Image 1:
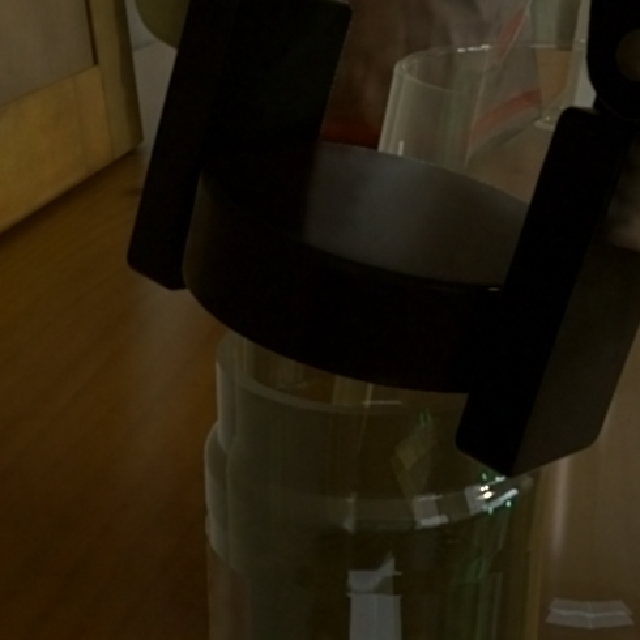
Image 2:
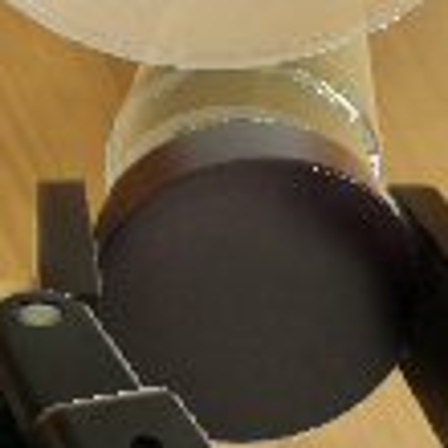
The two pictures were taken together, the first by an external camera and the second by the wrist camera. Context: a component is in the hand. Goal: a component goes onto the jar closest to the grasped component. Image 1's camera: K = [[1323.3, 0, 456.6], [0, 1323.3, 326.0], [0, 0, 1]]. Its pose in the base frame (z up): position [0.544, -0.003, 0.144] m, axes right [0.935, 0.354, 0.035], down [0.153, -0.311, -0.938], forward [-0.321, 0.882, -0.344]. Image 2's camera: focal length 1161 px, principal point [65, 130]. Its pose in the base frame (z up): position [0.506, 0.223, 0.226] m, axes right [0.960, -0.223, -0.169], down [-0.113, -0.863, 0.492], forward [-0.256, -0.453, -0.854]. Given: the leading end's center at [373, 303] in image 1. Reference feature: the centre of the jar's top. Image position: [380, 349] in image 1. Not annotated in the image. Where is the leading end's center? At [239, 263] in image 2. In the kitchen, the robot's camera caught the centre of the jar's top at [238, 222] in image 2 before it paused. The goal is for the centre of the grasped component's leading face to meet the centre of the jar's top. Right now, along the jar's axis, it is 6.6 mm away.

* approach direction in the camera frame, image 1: [-0.04, 0.94, 0.34]
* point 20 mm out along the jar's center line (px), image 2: [231, 310]
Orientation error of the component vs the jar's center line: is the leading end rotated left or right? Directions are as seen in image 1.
left
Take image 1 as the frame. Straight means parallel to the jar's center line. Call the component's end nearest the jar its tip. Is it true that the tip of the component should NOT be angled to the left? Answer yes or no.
yes
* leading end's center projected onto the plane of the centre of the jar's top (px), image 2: [241, 236]
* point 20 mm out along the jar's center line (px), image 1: [383, 185]
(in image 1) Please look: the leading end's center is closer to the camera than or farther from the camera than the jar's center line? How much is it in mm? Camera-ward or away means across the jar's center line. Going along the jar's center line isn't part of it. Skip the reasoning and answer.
closer, 2.2 mm
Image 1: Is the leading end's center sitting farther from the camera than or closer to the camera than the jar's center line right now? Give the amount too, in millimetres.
closer, 2.2 mm
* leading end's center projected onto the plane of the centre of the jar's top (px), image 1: [373, 356]
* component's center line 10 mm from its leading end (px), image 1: [393, 222]
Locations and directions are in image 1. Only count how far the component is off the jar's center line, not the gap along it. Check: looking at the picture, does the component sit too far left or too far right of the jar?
Too far left
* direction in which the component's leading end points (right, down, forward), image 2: [-0.03, -0.42, 0.91]
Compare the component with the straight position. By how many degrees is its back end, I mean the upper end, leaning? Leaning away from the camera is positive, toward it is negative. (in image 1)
-3°
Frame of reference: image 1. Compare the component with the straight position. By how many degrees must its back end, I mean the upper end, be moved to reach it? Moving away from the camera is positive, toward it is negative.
+3°
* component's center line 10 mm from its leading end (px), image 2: [252, 303]
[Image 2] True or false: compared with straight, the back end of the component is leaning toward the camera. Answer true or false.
true
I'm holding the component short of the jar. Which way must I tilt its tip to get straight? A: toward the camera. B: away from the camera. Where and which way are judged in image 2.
A
